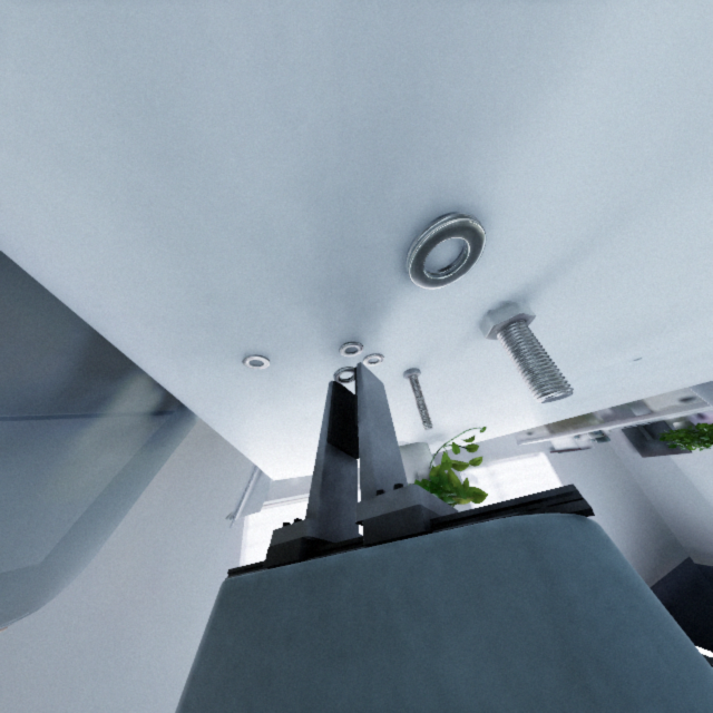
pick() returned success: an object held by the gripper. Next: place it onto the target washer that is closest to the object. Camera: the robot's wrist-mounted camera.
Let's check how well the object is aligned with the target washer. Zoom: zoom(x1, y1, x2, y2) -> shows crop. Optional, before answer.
zoom(310, 320, 430, 440)
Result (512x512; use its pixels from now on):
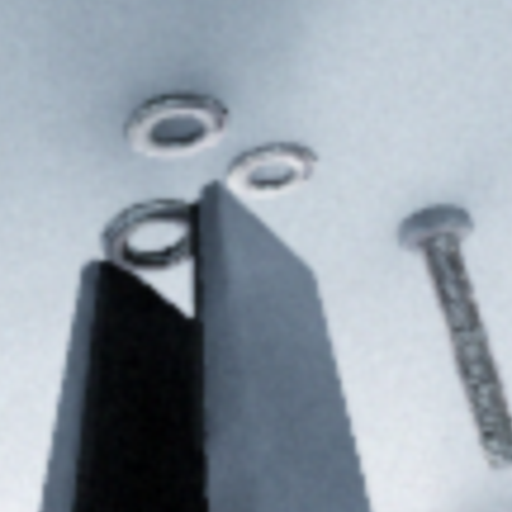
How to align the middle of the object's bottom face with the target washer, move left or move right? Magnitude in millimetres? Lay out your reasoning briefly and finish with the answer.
Leading end at [155, 233], target washer at [177, 131]
Gap along the axis ≈ 18.5 mm
Pushed straight on, it lands at [143, 146]
Its miss has a component of 36.0 px left
Scale that way ≈ 5.29 px/mm
Offset = 36.0 / 5.29 = 6.8 mm
=> Right, 6.8 mm
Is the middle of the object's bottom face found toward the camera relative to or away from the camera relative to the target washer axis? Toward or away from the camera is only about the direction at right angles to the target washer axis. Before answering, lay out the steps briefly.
Leading end at [155, 233], target washer at [177, 131]
Gap along the axis ≈ 18.5 mm
Pushed straight on, it lands at [143, 146]
Its miss has a component of 10.6 px away from the camera
Scale that way ≈ 2.81 px/mm
Offset = 10.6 / 2.81 = 3.8 mm
=> Away
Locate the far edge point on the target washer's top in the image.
[180, 157]
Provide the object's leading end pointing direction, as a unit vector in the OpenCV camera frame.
[-0.18, -0.74, 0.65]
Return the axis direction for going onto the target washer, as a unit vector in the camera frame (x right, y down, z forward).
[-0.14, -0.85, 0.51]
